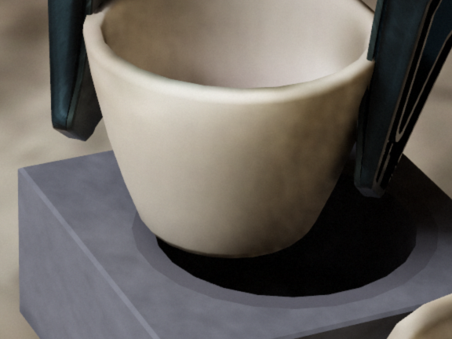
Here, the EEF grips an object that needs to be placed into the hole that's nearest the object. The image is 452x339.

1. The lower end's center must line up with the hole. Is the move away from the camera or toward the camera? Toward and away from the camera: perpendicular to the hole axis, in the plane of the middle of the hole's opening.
toward

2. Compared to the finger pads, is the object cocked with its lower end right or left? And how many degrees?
right, 1°

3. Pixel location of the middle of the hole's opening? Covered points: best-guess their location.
[285, 228]

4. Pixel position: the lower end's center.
[227, 216]

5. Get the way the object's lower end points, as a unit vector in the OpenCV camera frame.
[-0.06, 0.89, 0.45]

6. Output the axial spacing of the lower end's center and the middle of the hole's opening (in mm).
1 mm

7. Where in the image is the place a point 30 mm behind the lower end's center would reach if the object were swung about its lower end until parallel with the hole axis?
[231, 73]

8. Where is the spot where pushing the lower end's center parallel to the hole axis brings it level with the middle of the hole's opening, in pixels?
[227, 221]

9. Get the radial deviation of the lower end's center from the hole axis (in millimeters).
11 mm
